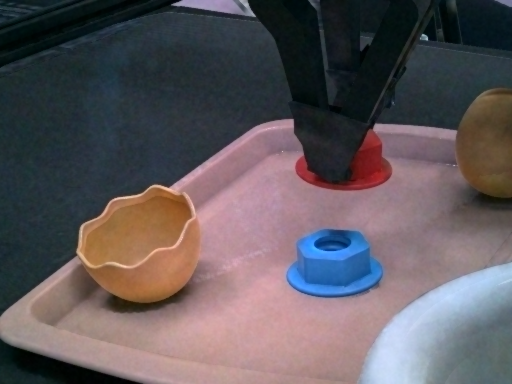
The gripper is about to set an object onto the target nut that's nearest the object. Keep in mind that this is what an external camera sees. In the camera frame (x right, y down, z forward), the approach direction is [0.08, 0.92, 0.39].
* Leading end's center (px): [343, 171]
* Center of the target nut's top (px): [332, 242]
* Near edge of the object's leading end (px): [344, 191]
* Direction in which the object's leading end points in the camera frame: [-0.01, 0.91, 0.42]
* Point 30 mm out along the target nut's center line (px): [327, 163]
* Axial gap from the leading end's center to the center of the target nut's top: 22 mm
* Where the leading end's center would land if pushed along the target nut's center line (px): [346, 227]
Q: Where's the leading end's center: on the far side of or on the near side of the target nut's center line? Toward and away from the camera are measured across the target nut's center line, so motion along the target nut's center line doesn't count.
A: Far side
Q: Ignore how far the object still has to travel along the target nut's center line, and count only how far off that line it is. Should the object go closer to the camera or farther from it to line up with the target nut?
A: Closer
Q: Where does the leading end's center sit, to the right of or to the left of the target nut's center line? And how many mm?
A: Right, 5 mm
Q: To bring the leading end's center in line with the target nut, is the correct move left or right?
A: Left
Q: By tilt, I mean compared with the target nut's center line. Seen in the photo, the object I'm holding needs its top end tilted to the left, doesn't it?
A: Yes
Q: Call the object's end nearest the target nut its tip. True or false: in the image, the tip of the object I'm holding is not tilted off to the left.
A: False
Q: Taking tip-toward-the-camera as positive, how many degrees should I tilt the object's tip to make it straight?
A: 1.7 degrees
